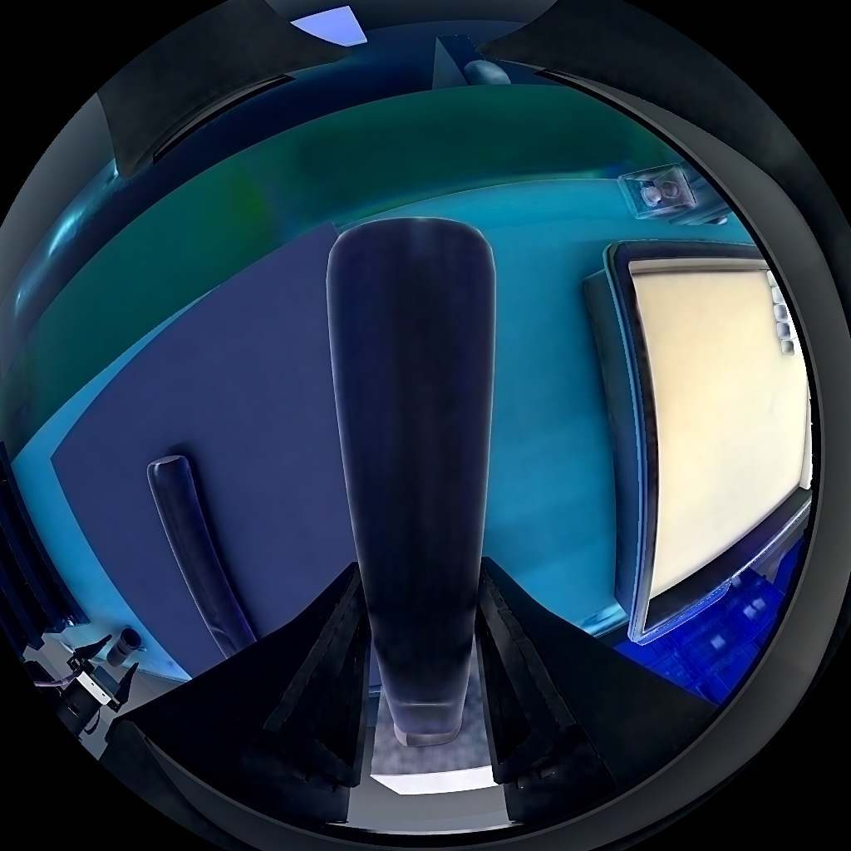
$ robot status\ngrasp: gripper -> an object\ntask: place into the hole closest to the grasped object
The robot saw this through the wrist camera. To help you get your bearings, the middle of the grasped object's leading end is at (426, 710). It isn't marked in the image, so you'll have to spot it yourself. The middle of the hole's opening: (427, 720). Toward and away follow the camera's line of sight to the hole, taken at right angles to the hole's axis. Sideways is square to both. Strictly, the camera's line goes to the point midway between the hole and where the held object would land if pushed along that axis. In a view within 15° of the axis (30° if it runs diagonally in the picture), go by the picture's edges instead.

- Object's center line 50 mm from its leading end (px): (424, 664)
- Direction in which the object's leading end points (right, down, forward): [0.02, 0.95, 0.31]
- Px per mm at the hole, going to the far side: 1.6
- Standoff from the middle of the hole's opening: 6 mm
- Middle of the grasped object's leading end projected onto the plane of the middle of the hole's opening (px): (430, 715)
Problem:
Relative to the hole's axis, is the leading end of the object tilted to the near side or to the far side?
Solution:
Far side
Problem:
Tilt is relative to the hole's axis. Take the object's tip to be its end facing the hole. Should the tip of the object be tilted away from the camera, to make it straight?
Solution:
No
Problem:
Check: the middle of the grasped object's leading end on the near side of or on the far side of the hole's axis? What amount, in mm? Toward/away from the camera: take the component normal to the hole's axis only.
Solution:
Far side, 2 mm
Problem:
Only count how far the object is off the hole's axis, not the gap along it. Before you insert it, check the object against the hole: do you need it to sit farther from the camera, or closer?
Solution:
Closer
